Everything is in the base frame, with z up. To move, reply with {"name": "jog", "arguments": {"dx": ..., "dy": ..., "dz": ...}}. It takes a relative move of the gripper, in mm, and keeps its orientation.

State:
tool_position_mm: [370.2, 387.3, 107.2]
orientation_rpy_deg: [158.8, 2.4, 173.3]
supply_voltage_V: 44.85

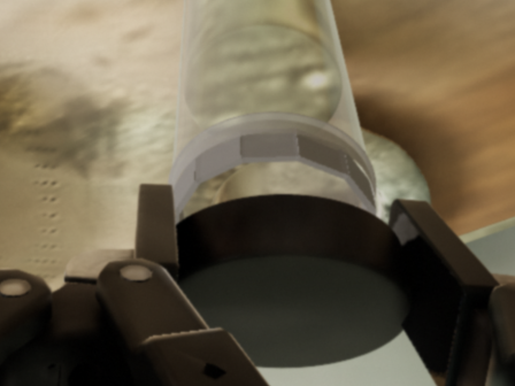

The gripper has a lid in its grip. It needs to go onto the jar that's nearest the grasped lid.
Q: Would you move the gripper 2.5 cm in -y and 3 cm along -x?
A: {"name": "jog", "arguments": {"dx": -30.0, "dy": -25.0, "dz": 0.0}}

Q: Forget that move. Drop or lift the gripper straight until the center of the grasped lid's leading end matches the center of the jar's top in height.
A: {"name": "jog", "arguments": {"dx": 0.0, "dy": 0.0, "dz": -7.7}}
